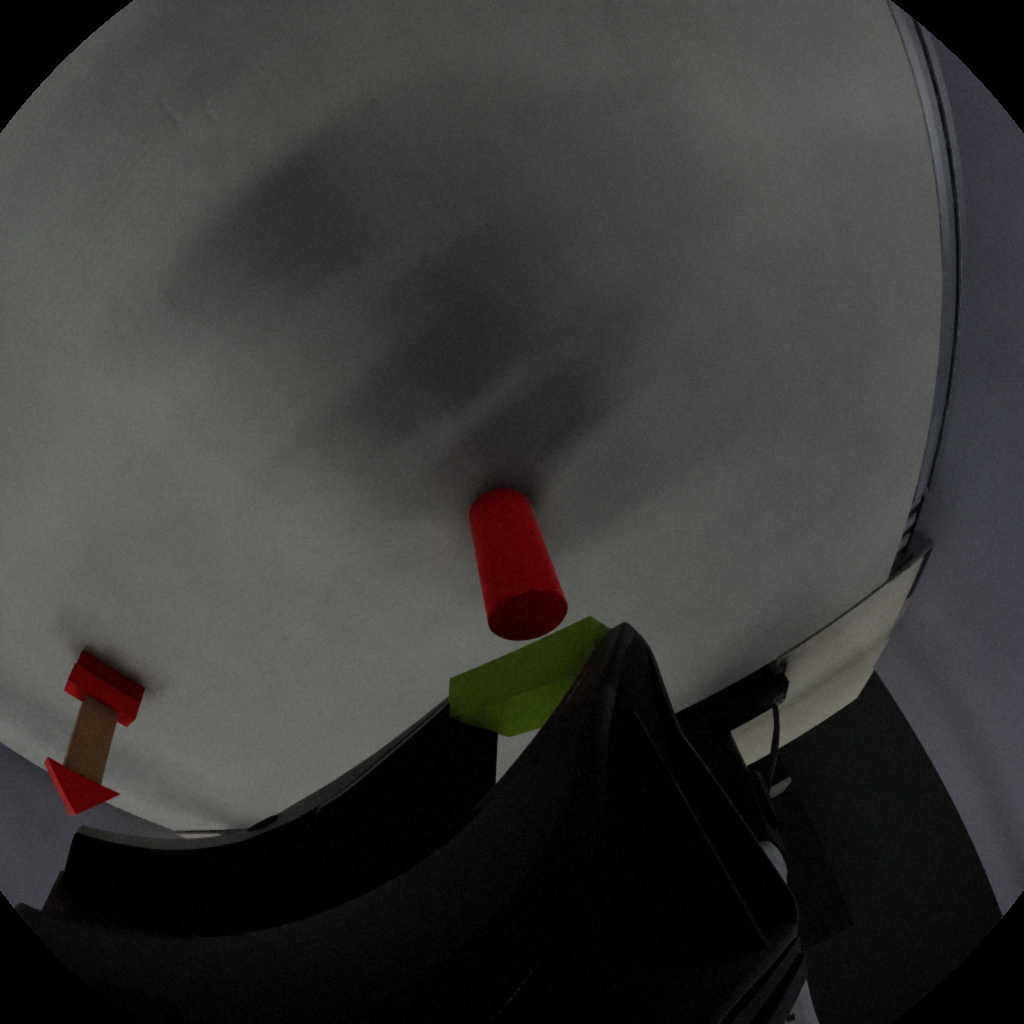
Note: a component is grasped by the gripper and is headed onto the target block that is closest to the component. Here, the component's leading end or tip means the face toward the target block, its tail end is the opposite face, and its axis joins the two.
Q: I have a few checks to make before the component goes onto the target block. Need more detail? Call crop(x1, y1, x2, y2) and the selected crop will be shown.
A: crop(420, 530, 690, 800)
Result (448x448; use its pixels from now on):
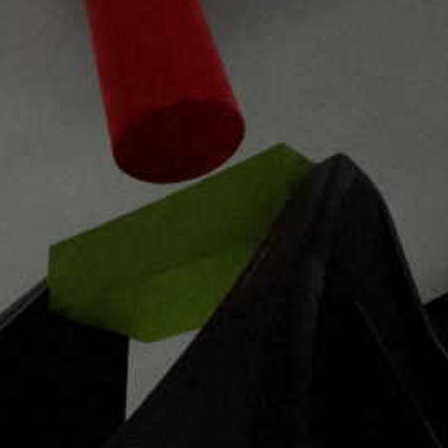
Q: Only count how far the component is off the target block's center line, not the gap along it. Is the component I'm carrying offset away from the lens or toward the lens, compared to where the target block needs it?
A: It's offset away from the lens.
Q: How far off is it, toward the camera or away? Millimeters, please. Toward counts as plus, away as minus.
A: -2 mm
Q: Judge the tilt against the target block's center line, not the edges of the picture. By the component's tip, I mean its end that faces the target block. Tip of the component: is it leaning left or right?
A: Right.
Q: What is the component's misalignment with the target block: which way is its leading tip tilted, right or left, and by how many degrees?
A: Right, 11 degrees
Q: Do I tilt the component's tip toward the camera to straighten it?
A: No.
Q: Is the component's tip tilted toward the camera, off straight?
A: Yes.
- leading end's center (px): [203, 225]
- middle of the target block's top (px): [180, 145]
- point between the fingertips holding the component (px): [169, 226]
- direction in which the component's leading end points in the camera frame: [-0.02, -0.70, 0.72]
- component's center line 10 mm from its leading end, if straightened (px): [217, 276]
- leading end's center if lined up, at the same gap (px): [201, 220]
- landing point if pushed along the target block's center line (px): [182, 151]
